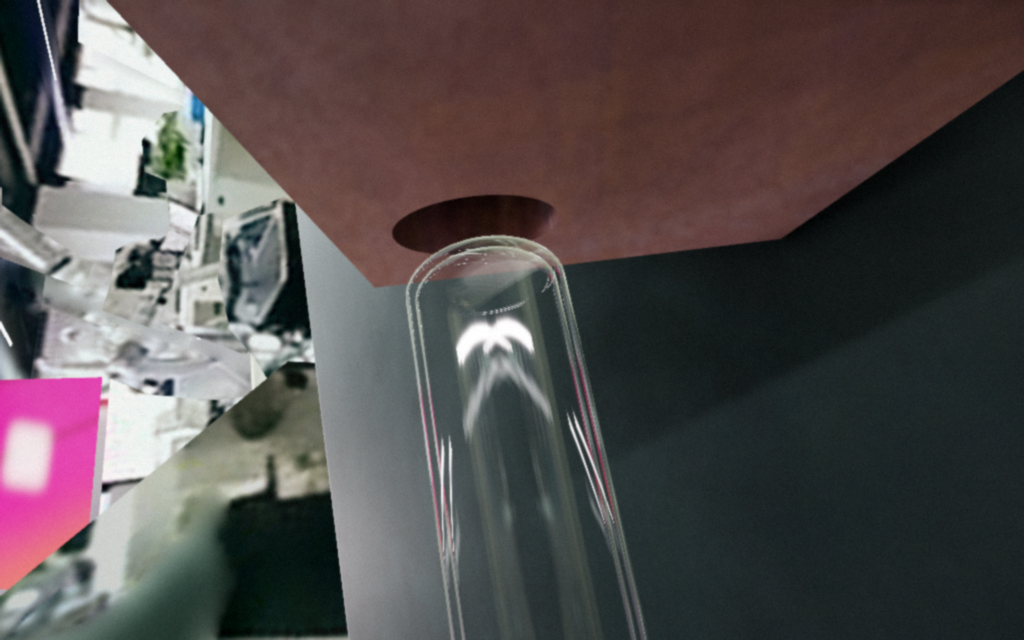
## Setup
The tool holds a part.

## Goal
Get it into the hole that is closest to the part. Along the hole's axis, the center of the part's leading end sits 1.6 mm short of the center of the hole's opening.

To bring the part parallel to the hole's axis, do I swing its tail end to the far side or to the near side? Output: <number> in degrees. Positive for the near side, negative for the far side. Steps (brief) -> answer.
If it were straight, the part would be seen about 69° from end-on
It's seen about 65° from end-on
Its tail end leans 69 - 65 = 4° to the near side, so its leading end points to the far side
Answer: -4

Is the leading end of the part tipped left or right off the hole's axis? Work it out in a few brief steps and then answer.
Leading end at (478, 246)
30 mm back along its center line: (521, 484)
If it were straight, that would be at (507, 485)
The difference has a component of 14.0 px right
At about 8.61 px/mm, that's 14.0 / 8.61 = 1.6 mm
Its tail end leans asin(1.6 / 30) = 3° that way, so its leading end points left
Answer: left

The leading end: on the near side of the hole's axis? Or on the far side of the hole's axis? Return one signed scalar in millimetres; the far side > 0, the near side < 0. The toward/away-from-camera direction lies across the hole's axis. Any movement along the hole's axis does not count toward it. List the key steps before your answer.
Leading end at (478, 246), hole at (476, 228)
Gap along the axis ≈ 1.6 mm
Pushed straight in, it lands at (476, 235)
Its miss has a component of 6.9 px to the far side
Scale that way ≈ 2.98 px/mm
Offset = 6.9 / 2.98 = 2.3 mm
Answer: 2.3
